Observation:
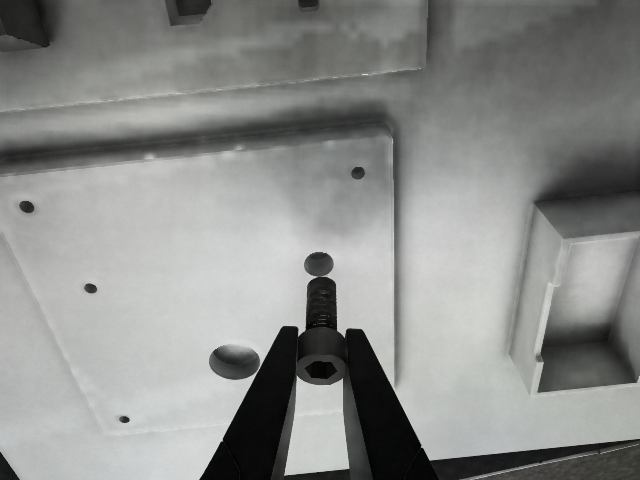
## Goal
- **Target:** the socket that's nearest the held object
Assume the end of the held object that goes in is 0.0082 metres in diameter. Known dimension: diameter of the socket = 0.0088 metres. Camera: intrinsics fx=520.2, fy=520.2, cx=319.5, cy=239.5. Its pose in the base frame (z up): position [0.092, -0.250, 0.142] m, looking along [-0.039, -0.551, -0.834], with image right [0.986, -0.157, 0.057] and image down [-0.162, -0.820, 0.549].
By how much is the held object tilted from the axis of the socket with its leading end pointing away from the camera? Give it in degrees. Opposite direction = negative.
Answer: -5.9
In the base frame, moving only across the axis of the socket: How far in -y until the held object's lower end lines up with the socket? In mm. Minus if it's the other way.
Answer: 2
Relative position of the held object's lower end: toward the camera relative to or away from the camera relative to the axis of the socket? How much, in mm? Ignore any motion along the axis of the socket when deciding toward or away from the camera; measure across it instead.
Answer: 2 mm toward
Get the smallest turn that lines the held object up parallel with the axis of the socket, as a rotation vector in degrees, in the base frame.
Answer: [-6, 5, 0]
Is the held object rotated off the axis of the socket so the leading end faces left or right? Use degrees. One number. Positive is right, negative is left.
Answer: 4.2
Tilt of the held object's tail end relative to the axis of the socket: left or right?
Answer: Left
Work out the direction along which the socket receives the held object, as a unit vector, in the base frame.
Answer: [0.00, 0.00, -1.00]
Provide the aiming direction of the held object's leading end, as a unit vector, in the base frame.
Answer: [0.08, 0.10, -0.99]
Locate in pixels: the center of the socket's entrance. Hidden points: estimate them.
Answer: (318, 264)
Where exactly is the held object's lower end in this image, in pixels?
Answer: (321, 286)
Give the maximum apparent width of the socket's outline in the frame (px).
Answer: 29
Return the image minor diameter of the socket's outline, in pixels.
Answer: 24
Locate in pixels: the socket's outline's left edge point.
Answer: (304, 266)
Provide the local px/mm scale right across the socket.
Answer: 3.3
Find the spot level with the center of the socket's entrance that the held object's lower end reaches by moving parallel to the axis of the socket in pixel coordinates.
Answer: (319, 259)
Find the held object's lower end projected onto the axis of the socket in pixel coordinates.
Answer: (321, 291)
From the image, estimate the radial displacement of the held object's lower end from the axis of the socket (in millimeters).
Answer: 2
